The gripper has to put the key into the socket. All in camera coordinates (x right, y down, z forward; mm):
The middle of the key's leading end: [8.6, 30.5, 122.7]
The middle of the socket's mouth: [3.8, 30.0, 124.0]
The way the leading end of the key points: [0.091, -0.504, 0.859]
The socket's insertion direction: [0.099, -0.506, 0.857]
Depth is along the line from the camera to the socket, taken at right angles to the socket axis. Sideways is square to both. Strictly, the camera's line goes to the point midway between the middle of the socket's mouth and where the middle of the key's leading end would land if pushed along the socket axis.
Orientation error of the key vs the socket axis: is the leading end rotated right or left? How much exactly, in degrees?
0°
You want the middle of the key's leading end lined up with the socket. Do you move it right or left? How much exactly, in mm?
Left, 4.8 mm
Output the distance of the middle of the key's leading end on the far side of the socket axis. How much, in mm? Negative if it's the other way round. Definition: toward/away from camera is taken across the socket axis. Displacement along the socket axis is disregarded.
-0.3
